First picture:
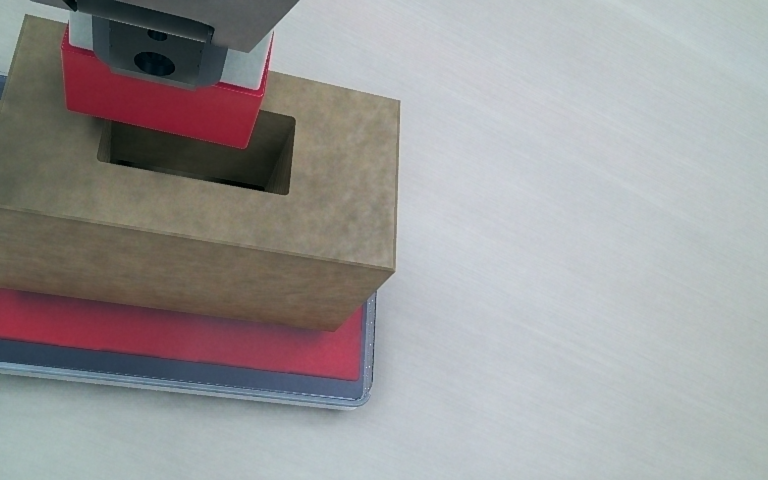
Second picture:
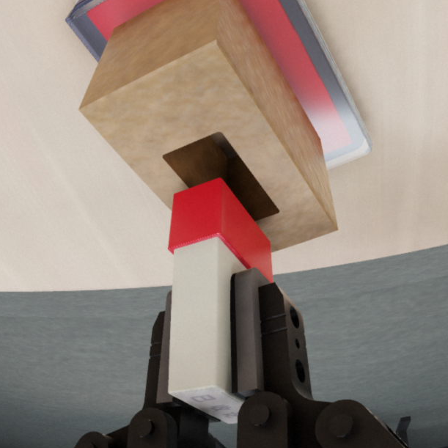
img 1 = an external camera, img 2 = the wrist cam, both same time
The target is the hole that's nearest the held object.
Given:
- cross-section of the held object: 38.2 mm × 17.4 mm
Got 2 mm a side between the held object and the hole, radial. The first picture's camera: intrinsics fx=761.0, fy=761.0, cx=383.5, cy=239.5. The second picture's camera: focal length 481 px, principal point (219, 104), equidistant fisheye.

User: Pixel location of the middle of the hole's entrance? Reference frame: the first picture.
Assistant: (202, 137)
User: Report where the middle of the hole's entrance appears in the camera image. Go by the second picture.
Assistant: (224, 186)
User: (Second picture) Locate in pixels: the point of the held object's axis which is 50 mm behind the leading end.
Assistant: (223, 358)
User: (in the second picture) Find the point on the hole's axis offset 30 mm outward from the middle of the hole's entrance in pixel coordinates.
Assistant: (222, 260)
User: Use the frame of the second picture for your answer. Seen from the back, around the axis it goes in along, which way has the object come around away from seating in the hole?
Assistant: Clockwise
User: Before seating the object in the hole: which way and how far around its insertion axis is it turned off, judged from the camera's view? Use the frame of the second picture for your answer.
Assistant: clockwise 2°
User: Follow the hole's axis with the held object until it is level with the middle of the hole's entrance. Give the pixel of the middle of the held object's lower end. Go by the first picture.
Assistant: (163, 111)
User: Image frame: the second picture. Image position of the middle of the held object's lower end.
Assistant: (224, 219)
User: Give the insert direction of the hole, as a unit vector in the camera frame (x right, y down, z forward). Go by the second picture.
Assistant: [0.02, -0.59, 0.80]
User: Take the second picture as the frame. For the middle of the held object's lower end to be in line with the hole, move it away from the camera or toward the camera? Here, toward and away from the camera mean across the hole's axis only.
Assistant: toward
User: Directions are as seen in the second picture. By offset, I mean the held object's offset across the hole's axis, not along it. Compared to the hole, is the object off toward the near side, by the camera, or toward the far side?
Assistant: Toward the far side, 10.4 mm.
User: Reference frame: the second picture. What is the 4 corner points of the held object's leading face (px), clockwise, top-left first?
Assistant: (172, 193), (220, 176), (271, 242), (227, 255)
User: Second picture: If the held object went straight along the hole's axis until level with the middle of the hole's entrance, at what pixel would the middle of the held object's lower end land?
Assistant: (224, 206)
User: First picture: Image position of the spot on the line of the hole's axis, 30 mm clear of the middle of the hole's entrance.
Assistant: (220, 61)
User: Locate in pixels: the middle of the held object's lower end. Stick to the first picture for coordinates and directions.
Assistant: (165, 97)
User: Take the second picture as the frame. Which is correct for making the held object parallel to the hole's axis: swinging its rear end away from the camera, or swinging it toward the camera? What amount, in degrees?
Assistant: 0 degrees
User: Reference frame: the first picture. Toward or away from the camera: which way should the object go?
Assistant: Toward the camera
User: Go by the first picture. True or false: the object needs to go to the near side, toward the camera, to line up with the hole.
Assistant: True
